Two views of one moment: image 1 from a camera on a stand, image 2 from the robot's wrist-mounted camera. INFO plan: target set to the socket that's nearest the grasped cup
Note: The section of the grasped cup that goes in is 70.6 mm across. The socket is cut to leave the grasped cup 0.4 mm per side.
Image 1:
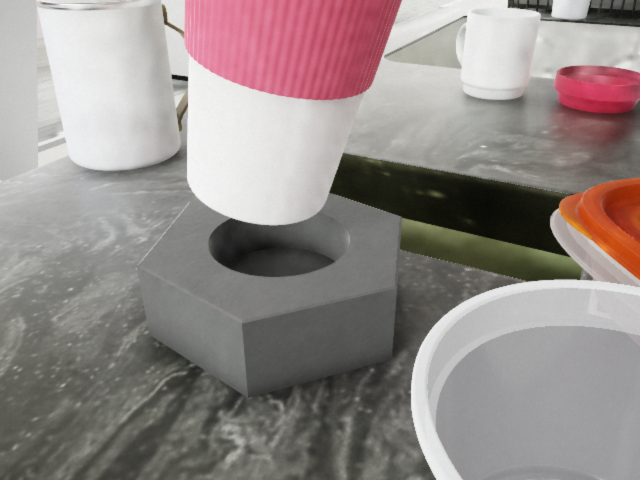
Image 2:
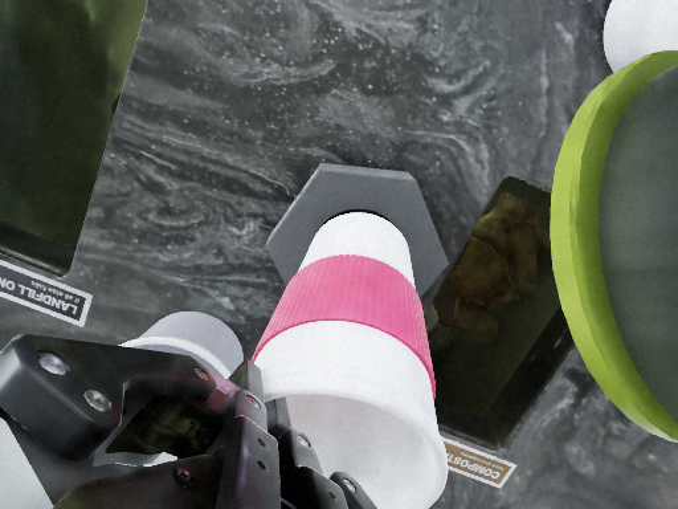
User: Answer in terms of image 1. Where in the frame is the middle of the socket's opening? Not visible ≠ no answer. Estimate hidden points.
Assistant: (279, 238)
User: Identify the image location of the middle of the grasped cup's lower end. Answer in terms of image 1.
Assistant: (257, 185)
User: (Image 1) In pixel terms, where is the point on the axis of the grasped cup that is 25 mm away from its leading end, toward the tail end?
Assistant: (266, 139)
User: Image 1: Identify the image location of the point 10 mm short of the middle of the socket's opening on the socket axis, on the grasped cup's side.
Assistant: (278, 221)
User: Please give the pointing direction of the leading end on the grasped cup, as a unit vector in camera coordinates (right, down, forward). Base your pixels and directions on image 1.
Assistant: [-0.22, 0.78, 0.58]
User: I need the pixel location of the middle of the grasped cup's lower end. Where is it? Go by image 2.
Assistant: (359, 255)
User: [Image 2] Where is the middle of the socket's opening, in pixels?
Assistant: (357, 255)
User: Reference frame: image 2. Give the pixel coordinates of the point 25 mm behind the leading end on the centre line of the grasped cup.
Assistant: (356, 275)
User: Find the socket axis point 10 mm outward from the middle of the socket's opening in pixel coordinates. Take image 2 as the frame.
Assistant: (358, 259)
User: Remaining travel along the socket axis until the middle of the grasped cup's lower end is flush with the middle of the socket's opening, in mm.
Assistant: 29.1 mm
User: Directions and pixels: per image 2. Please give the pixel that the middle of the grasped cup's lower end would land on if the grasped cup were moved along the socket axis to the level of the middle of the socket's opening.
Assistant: (358, 243)
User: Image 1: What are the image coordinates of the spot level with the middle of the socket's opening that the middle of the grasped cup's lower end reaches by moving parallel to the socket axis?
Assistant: (261, 238)
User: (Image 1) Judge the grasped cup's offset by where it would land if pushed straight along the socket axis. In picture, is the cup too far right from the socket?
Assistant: No
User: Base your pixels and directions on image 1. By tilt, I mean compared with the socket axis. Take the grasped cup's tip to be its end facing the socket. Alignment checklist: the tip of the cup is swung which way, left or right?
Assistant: left
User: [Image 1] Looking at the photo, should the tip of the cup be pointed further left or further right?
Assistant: It should be pointed further right.
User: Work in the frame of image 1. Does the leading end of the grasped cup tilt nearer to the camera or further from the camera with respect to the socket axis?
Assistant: Further
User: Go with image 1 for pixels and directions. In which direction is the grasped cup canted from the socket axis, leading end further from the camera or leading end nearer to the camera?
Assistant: Further
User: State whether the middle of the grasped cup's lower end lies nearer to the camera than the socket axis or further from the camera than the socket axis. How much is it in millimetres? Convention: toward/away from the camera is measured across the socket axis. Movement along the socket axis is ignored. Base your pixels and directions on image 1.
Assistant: Further, 1.5 mm
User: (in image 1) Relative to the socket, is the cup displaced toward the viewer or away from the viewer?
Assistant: Away from the viewer
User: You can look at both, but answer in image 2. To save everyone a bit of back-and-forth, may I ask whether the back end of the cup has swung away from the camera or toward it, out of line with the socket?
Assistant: Away
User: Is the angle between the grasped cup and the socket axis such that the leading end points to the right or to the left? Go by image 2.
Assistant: Right
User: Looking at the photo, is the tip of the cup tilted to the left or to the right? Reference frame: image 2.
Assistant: To the right.
